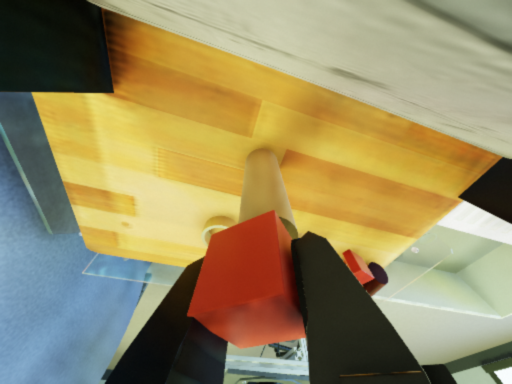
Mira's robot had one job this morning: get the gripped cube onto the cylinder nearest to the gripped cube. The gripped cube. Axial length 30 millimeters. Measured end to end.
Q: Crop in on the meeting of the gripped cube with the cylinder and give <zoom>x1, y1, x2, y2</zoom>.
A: <zoom>160, 150, 370, 360</zoom>
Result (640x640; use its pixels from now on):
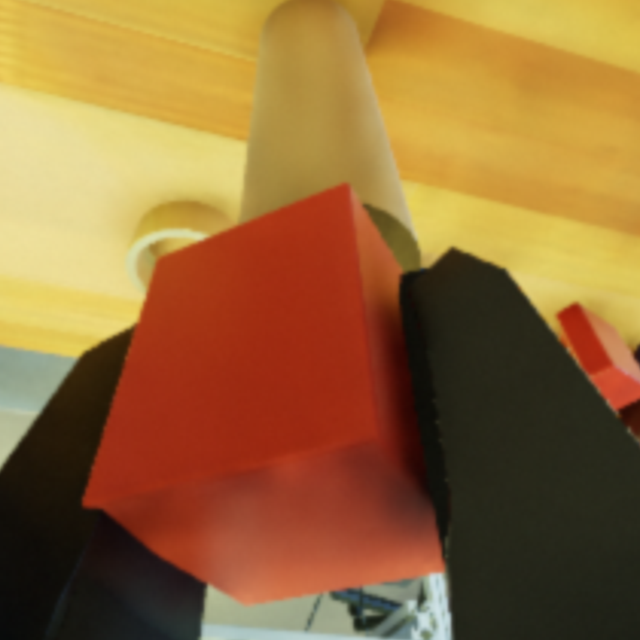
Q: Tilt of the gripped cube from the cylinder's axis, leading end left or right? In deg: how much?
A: right, 1 degree
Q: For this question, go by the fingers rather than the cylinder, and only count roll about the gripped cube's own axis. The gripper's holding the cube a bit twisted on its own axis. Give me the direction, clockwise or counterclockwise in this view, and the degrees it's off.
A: Counterclockwise, 10°
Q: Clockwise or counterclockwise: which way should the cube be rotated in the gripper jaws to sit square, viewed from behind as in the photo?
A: Clockwise
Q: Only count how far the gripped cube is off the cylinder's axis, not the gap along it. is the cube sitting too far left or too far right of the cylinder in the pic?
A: too far left
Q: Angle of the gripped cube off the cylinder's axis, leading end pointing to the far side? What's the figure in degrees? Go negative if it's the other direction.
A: 0
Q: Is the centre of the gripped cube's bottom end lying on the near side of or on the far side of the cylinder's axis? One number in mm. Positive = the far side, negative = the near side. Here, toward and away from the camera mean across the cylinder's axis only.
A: -2.8
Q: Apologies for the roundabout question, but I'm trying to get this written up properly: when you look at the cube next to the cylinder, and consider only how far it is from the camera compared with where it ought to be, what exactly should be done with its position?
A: Move it farther from the camera
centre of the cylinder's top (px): [327, 270]
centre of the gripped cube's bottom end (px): [298, 286]
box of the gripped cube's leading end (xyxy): [155, 178, 430, 366]
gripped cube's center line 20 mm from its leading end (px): [298, 429]
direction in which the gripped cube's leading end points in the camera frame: [0.01, -0.55, 0.84]
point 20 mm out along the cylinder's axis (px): [337, 396]
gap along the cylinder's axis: 5.0 mm
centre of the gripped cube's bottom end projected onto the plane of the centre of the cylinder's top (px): [298, 259]
